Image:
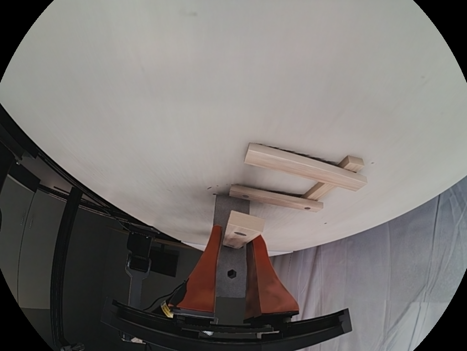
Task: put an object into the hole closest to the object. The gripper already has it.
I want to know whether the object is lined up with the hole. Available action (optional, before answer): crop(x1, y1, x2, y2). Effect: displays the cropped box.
crop(190, 190, 290, 290)
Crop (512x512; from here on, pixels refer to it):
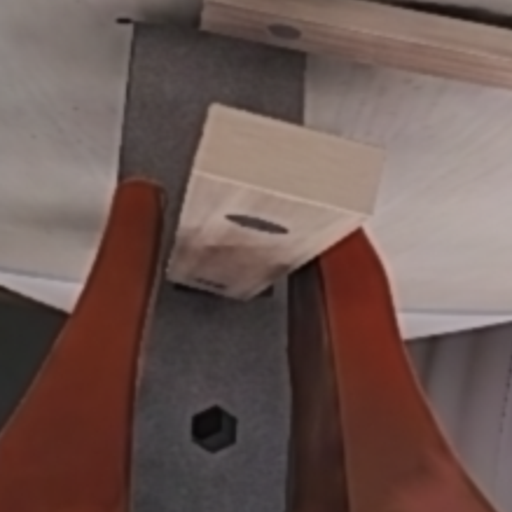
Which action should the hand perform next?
Twist the object 11° counterclockwise, as seen from its tail end. Shift the object 4 mm right and 1 mm up in the image. Then push it straight in.
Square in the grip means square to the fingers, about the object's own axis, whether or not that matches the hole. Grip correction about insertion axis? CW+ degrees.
-11°
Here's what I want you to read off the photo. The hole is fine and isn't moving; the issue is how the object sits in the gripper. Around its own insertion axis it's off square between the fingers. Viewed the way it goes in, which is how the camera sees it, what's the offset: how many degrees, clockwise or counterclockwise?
11 degrees clockwise
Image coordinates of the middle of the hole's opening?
(225, 270)
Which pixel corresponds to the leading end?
(209, 274)
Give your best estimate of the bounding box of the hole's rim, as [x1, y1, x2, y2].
[173, 241, 275, 297]
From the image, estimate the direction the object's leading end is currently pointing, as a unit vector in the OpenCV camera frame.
[-0.08, 0.47, 0.88]
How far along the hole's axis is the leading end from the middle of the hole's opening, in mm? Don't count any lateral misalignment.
Hard to tell when looking along the axis: roughly 0 to 18 mm. A look from the side would settle it.
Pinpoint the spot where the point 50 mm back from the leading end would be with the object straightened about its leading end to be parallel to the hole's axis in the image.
(236, 246)
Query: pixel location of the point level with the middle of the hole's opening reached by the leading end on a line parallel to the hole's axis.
(208, 275)
